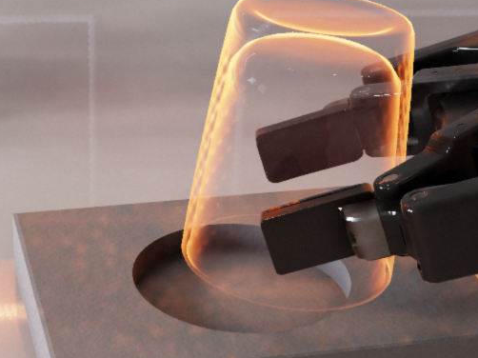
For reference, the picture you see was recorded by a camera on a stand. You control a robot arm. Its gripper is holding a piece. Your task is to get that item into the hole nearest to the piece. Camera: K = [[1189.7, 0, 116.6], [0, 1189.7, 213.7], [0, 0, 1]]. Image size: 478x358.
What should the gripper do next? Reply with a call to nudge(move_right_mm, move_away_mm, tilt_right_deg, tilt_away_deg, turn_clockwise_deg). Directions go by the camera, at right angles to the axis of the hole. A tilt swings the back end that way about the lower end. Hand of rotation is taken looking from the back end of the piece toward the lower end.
nudge(-15.9, -8.2, -4, -2, 0)
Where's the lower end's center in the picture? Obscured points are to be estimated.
(285, 258)
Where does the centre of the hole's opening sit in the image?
(240, 274)
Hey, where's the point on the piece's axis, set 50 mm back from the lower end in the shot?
(305, 133)
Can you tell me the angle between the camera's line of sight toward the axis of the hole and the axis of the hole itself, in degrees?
60°
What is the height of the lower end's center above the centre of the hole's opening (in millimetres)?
3.3 mm
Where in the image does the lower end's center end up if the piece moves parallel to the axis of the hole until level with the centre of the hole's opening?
(284, 266)
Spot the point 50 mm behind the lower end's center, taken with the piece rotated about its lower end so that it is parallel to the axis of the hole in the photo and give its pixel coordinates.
(295, 134)
